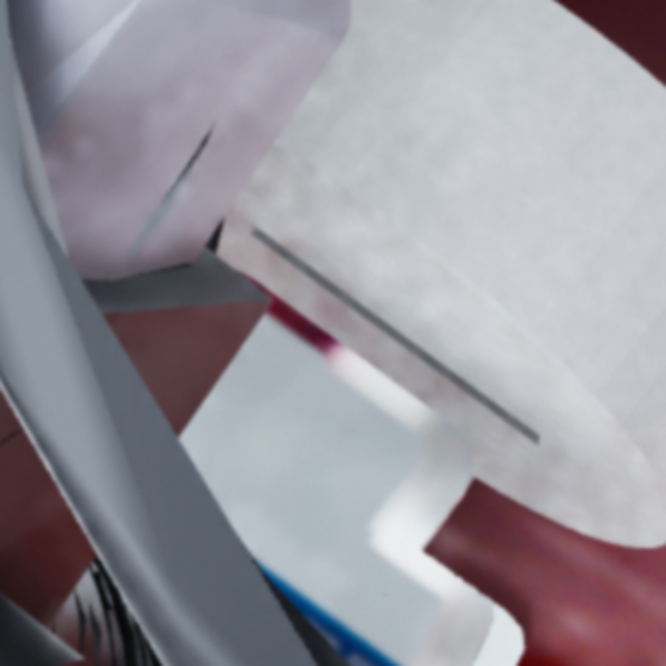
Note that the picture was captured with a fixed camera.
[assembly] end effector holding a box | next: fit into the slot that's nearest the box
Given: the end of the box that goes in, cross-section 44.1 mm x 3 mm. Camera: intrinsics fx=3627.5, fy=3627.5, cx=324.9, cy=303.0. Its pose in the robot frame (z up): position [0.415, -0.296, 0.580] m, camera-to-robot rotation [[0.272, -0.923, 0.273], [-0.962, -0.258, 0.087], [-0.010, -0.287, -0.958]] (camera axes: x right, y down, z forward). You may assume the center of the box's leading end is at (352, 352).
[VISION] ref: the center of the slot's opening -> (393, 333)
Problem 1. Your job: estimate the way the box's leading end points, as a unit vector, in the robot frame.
[0.93, -0.36, 0.10]

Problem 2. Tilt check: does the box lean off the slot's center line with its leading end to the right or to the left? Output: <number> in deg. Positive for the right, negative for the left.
-1.4

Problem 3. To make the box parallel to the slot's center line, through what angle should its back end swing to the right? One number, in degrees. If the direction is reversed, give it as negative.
-1.4

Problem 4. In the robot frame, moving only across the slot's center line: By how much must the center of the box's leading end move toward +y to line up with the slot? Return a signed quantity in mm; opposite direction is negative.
-2.3

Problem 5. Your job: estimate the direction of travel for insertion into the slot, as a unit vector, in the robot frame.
[0.93, -0.37, 0.00]

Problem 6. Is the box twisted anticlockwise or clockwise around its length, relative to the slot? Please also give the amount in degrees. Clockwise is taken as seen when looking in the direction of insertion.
1.8° anticlockwise

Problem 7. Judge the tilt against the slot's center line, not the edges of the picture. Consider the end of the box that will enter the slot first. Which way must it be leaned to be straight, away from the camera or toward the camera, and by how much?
Away from the camera, 5.7°

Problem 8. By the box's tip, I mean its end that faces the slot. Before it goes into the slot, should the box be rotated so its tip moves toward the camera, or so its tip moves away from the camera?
It should be rotated so its tip moves away from the camera.
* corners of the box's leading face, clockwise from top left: (226, 259), (479, 441), (480, 446), (229, 264)
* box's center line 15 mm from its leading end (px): (281, 446)
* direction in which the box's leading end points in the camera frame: [0.60, -0.79, 0.12]
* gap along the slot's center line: 5.3 mm
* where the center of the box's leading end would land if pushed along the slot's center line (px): (378, 320)
